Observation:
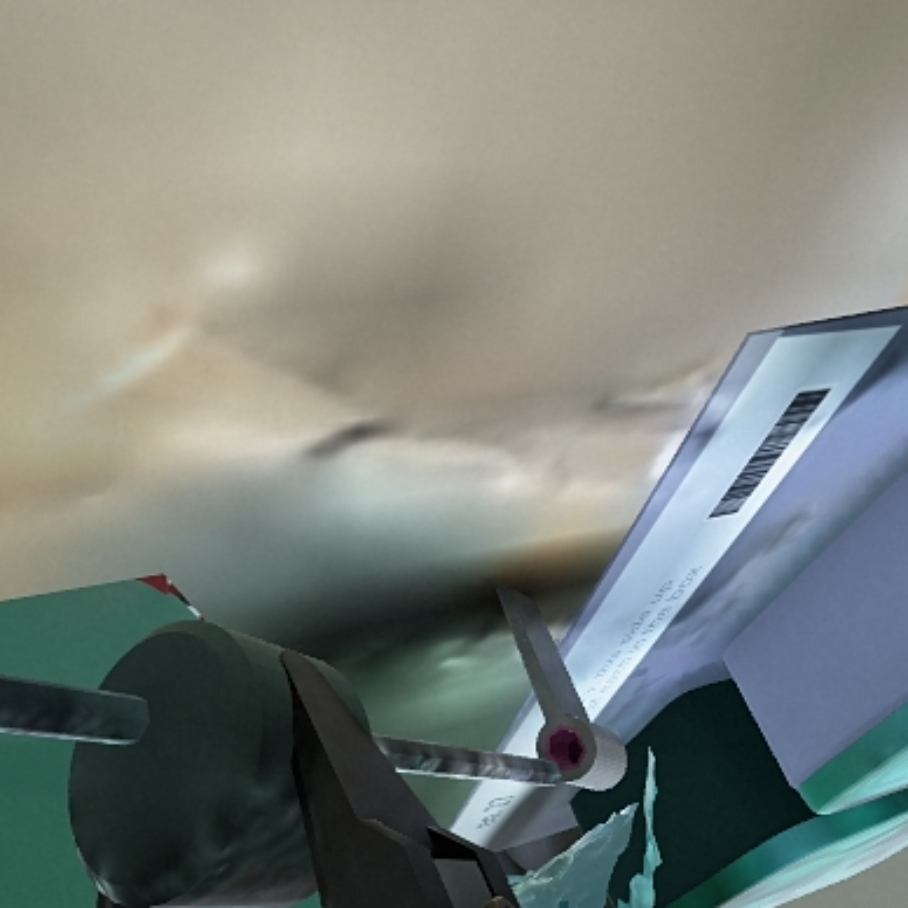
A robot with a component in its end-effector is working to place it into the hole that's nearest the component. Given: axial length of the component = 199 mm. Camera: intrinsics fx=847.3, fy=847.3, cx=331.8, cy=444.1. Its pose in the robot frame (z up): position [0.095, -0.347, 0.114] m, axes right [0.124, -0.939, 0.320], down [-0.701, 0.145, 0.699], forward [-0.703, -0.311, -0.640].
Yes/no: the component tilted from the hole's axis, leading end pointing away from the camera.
No
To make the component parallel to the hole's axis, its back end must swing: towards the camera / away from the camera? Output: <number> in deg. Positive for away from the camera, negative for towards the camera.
-2
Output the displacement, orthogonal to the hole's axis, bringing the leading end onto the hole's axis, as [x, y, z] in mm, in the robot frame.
[4.7, -4.5, -3.9]
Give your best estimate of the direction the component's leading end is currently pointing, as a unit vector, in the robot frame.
[-0.68, -0.74, 0.02]
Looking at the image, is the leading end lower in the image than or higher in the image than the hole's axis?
Lower
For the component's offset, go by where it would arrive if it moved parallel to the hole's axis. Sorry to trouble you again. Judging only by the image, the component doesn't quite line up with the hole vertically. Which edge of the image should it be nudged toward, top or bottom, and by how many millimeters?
Top, 7 mm
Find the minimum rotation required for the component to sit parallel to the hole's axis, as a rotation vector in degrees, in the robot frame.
[1, -1, -1]
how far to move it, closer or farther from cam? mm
closer, 2 mm
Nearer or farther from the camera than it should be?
farther
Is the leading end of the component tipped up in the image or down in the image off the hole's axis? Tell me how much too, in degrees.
0°
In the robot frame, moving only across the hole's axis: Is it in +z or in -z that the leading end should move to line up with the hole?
-z
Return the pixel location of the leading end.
(549,773)
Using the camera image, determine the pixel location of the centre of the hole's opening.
(565,747)
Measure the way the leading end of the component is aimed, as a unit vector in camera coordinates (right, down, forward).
[0.61, 0.38, 0.69]
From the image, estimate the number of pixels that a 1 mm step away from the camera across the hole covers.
3.8
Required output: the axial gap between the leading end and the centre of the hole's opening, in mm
2 mm
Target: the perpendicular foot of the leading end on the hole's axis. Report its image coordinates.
(562,746)
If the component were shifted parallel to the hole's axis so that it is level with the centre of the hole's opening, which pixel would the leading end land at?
(552,774)
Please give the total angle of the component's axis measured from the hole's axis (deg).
2°
